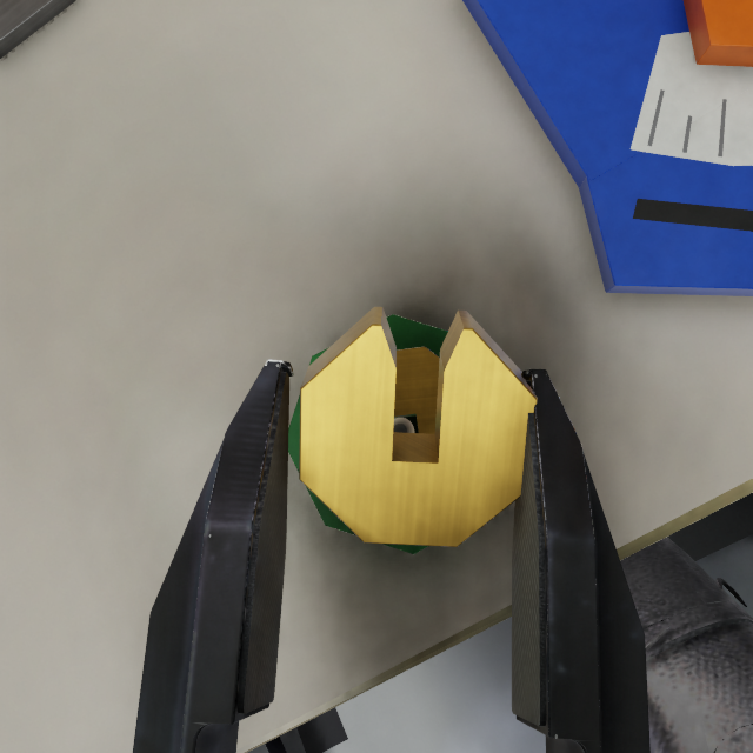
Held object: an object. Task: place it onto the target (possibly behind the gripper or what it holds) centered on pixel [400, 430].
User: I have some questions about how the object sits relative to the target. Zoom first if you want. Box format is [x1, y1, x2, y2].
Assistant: [280, 250, 580, 550]
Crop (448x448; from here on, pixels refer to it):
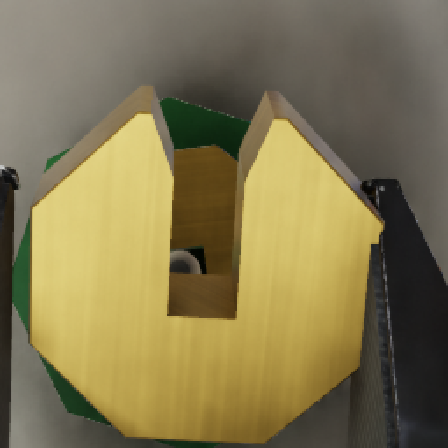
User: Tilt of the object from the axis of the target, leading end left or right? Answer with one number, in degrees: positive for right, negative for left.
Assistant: -1
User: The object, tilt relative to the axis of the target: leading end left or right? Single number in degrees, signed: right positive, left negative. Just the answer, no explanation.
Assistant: -1
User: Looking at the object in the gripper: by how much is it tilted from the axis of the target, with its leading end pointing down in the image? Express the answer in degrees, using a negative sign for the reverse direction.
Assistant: -21
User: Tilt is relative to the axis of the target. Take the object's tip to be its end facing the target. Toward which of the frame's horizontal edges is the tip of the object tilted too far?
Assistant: Toward the top edge
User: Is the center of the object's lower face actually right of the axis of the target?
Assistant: yes
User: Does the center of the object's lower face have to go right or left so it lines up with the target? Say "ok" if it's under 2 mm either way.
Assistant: left
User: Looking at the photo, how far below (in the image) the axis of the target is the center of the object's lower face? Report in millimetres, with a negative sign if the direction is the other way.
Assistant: -2.6
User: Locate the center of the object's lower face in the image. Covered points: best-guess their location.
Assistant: [201, 244]
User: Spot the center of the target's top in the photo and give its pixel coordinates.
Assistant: [179, 270]
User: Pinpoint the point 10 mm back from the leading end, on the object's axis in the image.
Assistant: [202, 275]
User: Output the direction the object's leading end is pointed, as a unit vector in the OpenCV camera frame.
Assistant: [0.03, -0.28, 0.96]
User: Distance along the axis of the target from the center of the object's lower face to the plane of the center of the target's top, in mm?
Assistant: Can't tell exactly when looking along the axis: about 13 to 31 mm. A look from the side would settle it.
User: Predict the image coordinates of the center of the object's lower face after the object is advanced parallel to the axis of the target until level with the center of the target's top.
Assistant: [201, 250]
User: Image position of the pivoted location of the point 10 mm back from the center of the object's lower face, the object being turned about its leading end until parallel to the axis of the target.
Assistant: [200, 240]
